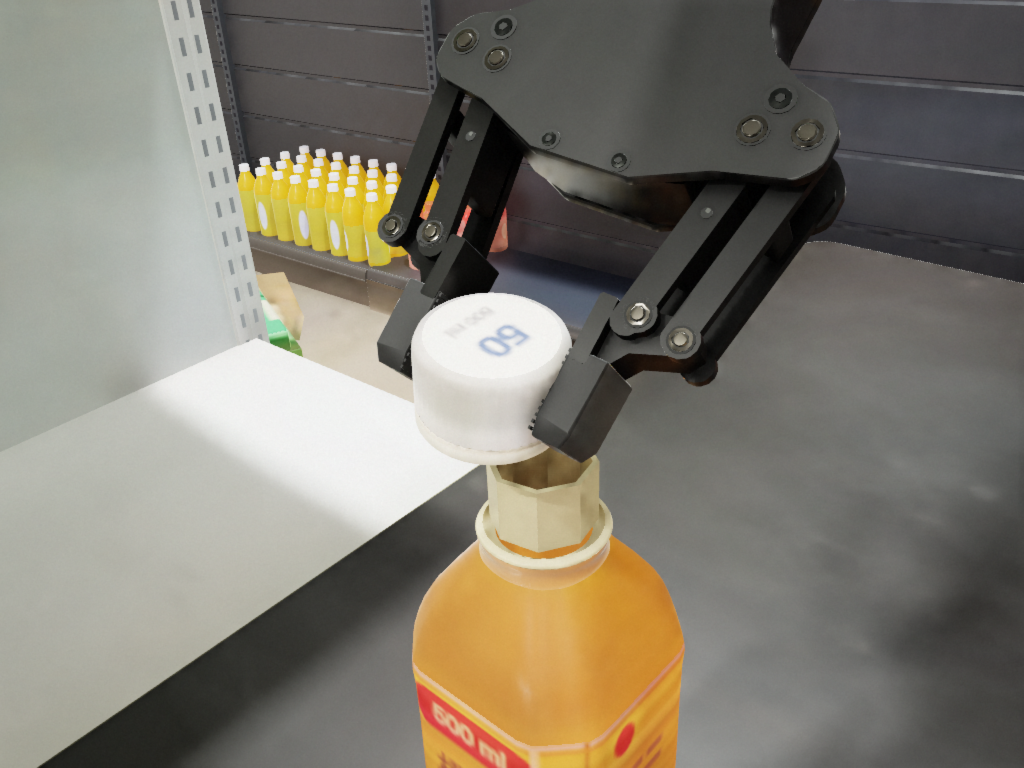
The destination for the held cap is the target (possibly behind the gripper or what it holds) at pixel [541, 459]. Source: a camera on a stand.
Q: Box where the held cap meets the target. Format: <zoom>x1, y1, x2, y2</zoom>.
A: <zoom>330, 280, 670, 620</zoom>
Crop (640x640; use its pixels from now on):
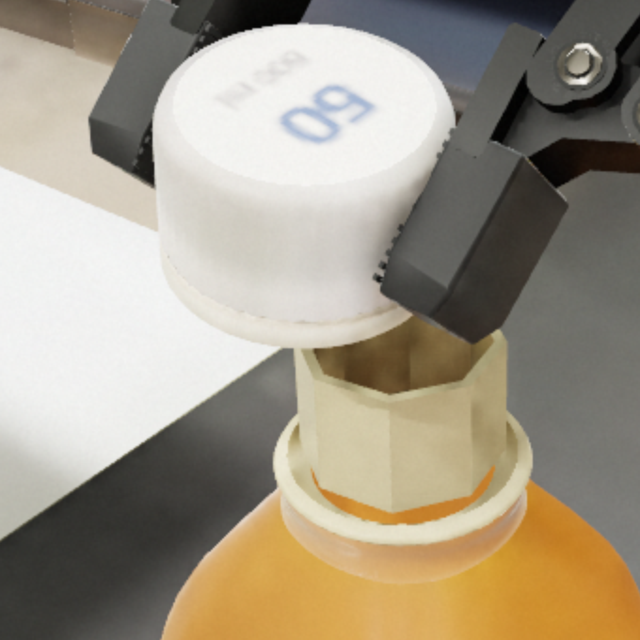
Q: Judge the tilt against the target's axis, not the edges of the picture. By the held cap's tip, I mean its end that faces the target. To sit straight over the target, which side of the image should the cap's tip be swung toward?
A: Right
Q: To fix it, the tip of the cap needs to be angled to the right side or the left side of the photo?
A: It needs to be angled to the right side.
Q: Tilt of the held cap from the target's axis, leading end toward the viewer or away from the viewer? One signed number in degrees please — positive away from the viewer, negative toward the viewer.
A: 10
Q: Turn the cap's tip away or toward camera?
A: toward
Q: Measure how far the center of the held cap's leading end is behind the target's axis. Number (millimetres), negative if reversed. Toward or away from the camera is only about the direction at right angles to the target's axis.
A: -10.9
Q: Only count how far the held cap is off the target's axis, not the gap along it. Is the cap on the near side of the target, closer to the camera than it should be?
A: Yes
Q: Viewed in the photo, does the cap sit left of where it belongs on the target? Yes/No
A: Yes
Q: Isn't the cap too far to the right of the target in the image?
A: No
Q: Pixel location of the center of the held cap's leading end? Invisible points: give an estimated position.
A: (303, 248)
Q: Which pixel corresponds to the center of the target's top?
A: (398, 337)
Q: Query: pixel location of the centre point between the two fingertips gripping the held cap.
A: (275, 248)
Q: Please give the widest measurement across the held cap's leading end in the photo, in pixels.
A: 286 px
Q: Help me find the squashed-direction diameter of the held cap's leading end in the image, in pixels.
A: 191 px
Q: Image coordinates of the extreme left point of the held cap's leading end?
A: (160, 248)
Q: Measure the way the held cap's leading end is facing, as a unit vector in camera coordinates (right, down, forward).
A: [-0.02, 0.76, 0.64]
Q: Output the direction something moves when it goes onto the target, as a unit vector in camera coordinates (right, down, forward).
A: [0.04, 0.86, 0.50]
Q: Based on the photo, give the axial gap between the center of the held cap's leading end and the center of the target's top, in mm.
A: 20.4 mm
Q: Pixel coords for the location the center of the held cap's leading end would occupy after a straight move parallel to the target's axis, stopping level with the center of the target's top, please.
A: (312, 393)
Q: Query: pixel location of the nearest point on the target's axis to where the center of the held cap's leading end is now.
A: (394, 195)
